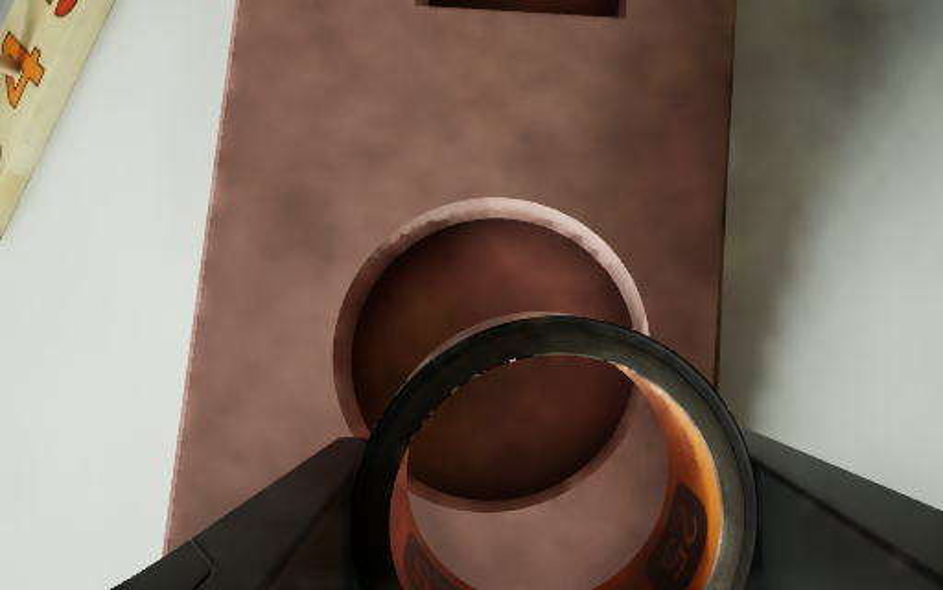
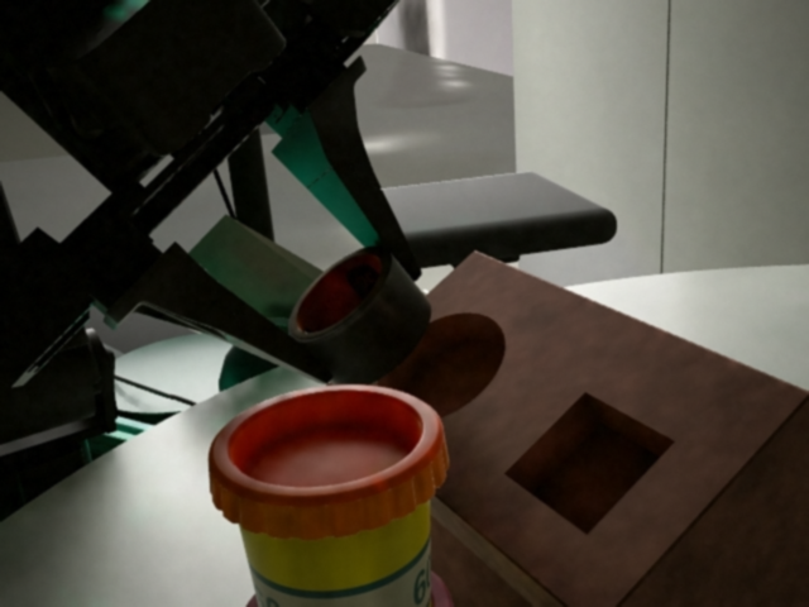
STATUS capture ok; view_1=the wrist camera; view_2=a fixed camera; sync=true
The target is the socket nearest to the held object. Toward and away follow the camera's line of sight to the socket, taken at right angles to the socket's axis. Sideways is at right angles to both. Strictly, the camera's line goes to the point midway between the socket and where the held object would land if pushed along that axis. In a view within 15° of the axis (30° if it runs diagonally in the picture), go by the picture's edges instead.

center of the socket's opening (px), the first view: (489, 351)
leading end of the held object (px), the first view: (537, 471)
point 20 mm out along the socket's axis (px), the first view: (485, 342)
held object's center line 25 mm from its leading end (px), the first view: (558, 519)
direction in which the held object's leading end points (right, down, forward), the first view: [-0.01, 0.00, 1.00]
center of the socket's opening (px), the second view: (439, 365)
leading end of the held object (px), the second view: (379, 340)
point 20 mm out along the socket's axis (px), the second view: (414, 327)
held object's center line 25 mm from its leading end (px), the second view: (338, 293)
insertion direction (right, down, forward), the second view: [0.45, 0.70, 0.55]
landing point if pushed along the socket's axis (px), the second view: (396, 364)
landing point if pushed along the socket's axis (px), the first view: (535, 464)
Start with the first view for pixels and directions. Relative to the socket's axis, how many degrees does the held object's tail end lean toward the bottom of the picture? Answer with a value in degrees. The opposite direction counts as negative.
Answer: 7
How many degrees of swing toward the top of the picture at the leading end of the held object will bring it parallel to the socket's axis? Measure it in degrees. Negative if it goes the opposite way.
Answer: -7
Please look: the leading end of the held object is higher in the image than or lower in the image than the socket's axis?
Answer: lower
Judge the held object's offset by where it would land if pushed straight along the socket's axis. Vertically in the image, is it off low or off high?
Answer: Low
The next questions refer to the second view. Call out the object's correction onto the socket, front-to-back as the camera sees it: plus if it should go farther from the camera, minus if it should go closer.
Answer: -14.7 mm
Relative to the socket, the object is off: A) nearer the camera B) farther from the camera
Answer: B
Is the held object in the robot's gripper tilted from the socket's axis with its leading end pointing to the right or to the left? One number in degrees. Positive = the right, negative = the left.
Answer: 6
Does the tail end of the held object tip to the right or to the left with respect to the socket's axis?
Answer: left
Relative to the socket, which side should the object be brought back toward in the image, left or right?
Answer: Right
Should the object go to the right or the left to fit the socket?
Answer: It should go to the right.
